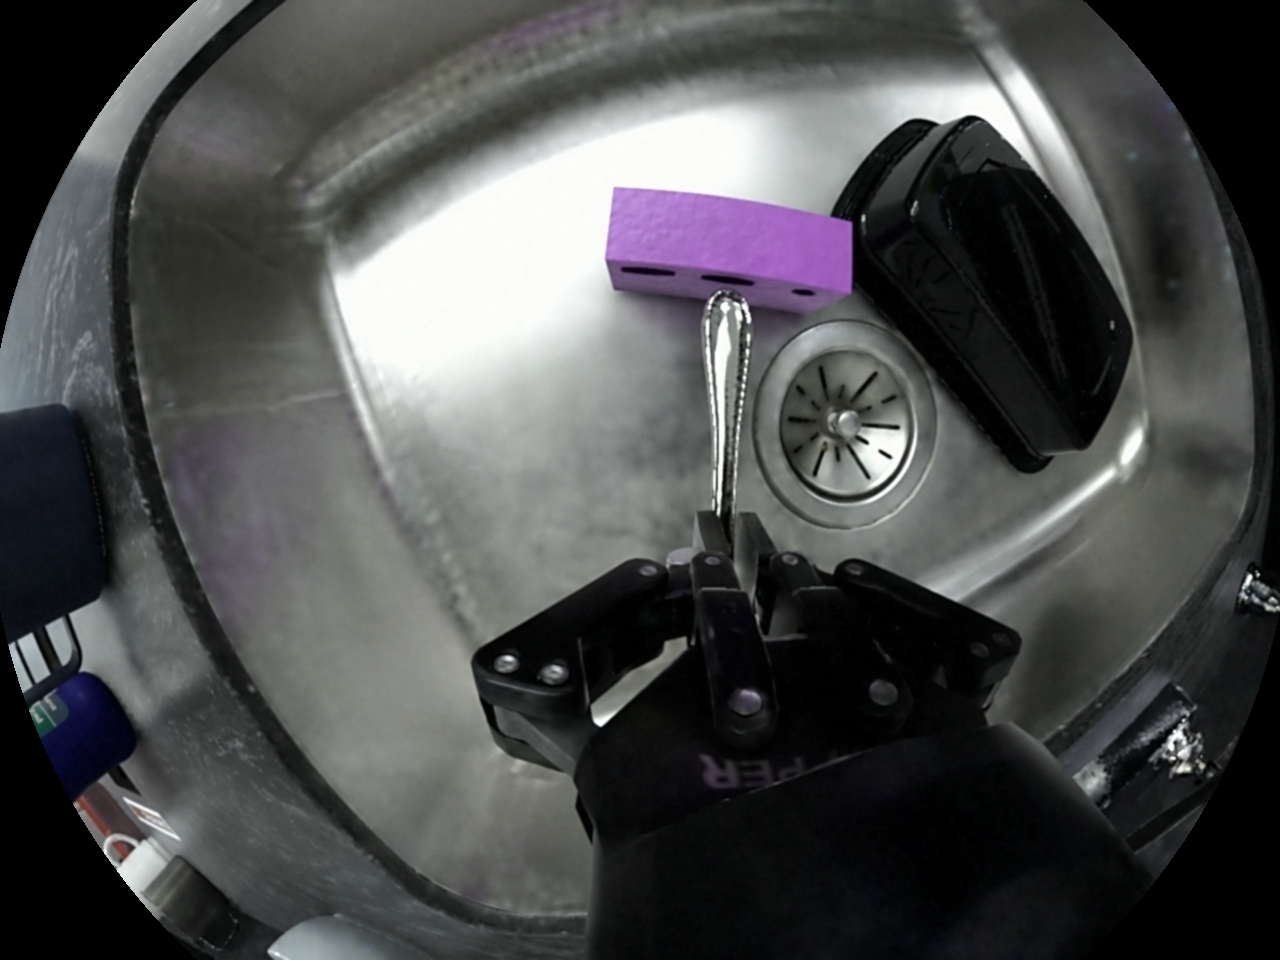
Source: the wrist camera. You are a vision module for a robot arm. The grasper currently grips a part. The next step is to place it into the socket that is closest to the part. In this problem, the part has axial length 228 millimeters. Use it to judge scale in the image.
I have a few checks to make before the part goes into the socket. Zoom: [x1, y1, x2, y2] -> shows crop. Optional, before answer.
[630, 240, 900, 510]
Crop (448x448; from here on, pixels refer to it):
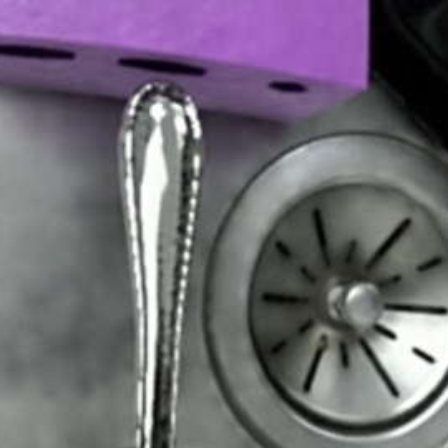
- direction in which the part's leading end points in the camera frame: [0.04, -1.00, 0.00]
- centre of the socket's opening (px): (163, 66)
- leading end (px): (160, 83)
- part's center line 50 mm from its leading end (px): (160, 278)
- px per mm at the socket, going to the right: 4.0
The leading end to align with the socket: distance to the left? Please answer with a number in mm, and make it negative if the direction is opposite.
0
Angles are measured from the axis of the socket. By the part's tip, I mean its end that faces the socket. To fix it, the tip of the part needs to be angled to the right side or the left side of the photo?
It needs to be angled to the right side.
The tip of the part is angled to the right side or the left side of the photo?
It is angled to the left side.
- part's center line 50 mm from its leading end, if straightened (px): (144, 280)
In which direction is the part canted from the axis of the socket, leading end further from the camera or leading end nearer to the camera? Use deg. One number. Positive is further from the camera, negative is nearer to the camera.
9.9
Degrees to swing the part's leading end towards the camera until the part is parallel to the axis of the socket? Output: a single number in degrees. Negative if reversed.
9.9
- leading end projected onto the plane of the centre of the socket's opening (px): (161, 66)
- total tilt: 10.8°
